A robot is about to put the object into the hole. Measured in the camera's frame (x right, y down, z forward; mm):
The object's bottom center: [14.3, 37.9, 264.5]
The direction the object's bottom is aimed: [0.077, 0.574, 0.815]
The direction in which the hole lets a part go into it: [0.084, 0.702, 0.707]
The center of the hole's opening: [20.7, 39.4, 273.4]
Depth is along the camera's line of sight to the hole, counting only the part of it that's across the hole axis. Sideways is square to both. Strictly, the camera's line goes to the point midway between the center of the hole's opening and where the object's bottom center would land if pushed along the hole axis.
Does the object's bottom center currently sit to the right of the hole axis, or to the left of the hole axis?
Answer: left

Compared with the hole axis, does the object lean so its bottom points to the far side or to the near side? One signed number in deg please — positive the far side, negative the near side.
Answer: 10

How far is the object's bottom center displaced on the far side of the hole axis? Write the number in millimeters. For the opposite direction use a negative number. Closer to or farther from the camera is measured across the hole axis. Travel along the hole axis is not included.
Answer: -5.2
